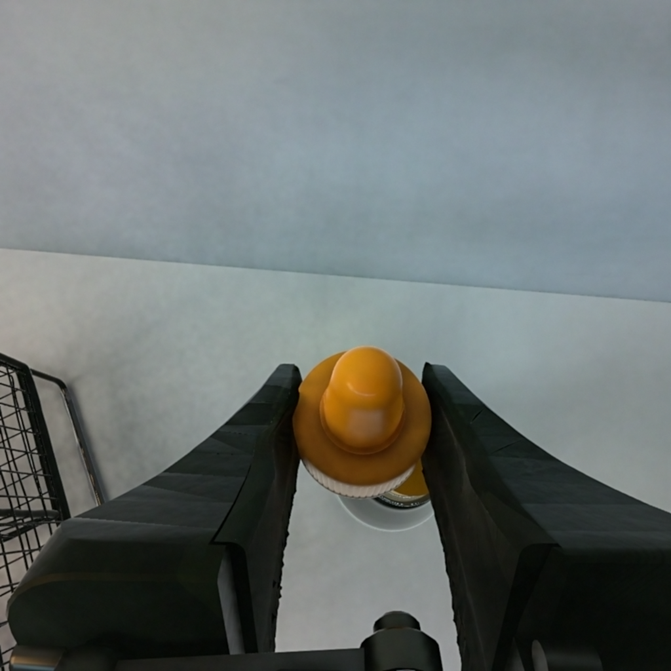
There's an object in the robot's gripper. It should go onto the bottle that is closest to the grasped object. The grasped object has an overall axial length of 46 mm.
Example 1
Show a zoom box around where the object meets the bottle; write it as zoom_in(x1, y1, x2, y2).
zoom_in(240, 270, 580, 610)
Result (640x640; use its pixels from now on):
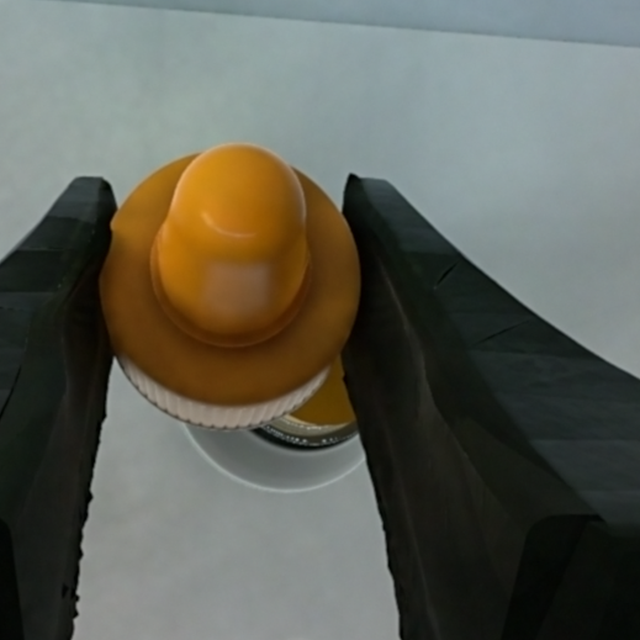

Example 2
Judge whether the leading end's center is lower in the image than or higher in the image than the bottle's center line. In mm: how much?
2.7 mm higher

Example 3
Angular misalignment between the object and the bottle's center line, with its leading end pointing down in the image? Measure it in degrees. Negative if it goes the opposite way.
+5

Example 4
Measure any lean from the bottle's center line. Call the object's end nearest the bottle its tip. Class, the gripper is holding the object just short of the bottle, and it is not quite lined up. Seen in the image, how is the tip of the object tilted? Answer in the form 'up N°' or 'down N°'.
down 5°
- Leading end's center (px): [224, 305]
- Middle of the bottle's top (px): [323, 346]
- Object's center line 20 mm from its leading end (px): [231, 268]
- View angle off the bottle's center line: 10 degrees
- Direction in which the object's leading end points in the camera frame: [0.01, 0.40, 0.92]
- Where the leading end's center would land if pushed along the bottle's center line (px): [216, 330]
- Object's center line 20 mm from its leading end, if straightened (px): [231, 283]
